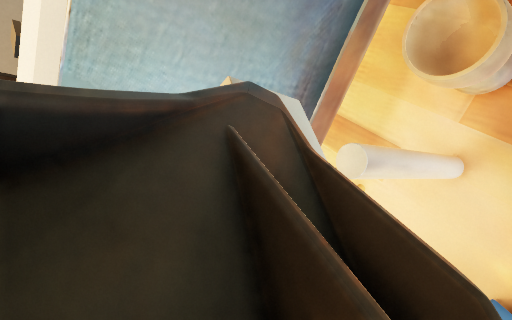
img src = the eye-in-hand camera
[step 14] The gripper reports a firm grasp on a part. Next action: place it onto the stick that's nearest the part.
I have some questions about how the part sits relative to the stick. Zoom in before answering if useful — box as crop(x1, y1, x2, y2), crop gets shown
crop(220, 60, 390, 230)
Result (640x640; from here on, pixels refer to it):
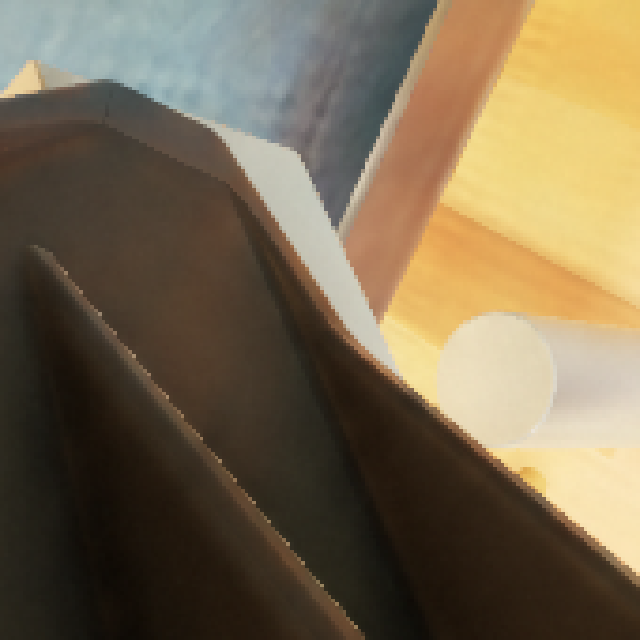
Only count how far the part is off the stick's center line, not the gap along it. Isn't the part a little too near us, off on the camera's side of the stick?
No
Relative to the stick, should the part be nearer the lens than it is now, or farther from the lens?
Nearer
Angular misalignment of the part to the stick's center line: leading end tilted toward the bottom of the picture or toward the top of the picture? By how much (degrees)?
3° down
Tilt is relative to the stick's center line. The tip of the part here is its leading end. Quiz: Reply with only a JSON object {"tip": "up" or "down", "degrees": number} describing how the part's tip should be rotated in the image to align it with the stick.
{"tip": "up", "degrees": 3}
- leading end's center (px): (244, 363)
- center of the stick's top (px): (492, 379)
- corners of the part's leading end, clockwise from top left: (106, 322), (298, 147), (423, 416), (191, 570)
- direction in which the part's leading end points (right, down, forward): [0.73, 0.10, 0.67]
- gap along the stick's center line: 35.8 mm
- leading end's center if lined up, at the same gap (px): (268, 365)
